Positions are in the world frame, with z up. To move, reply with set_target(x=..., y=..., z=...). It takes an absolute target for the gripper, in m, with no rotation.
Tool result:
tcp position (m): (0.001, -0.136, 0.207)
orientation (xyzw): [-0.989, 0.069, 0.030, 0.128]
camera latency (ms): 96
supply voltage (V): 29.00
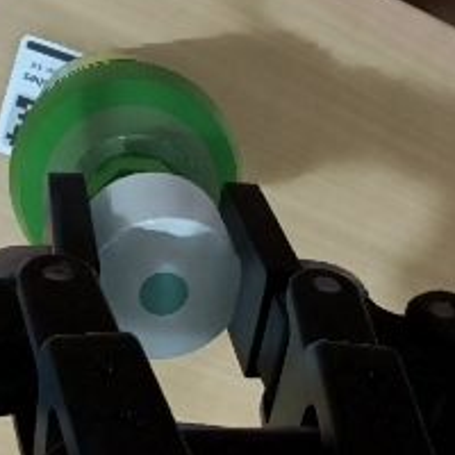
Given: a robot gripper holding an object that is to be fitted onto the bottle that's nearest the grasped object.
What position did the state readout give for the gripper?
(0.001, -0.136, 0.207)
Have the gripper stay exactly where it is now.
set_target(x=0.001, y=-0.136, z=0.207)
